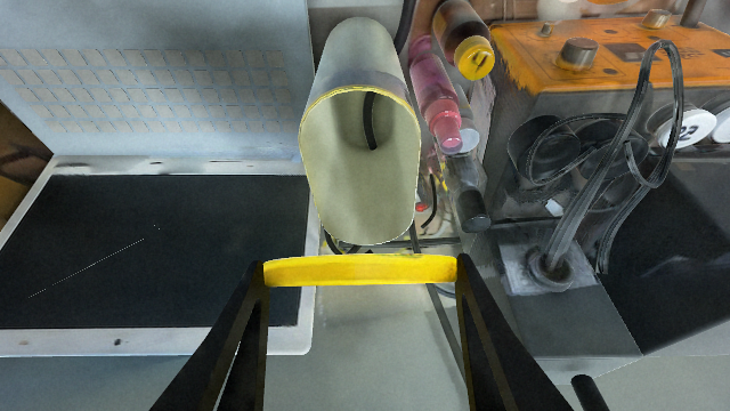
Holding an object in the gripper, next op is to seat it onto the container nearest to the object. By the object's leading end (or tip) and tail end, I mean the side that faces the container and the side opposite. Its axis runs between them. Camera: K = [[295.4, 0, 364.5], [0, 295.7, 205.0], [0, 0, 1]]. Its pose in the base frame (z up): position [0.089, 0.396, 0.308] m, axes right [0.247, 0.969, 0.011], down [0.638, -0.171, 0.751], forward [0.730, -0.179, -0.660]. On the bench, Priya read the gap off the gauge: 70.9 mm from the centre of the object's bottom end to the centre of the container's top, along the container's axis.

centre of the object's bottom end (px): (365, 265)
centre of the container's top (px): (363, 187)
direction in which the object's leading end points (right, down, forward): [-0.02, -0.97, 0.26]
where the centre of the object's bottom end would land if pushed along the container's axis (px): (364, 183)

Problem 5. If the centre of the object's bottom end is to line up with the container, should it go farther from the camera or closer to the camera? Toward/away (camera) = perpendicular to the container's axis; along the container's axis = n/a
farther

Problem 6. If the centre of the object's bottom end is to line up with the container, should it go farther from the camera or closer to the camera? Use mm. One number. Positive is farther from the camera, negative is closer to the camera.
+4.6

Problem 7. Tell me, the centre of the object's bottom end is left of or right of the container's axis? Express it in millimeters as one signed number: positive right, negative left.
+0.5

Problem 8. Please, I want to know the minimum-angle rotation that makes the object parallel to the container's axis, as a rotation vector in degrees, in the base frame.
[-6, -26, 0]

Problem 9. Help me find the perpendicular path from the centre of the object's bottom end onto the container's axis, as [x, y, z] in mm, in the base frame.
[4.3, -1.6, 0.0]

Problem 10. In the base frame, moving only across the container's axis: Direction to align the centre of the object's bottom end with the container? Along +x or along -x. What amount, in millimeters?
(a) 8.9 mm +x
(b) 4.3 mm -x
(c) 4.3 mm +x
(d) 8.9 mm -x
c

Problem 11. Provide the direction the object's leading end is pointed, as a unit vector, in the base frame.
[-0.43, 0.10, -0.90]

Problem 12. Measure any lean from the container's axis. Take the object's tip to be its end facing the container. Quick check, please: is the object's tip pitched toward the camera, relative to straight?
Yes
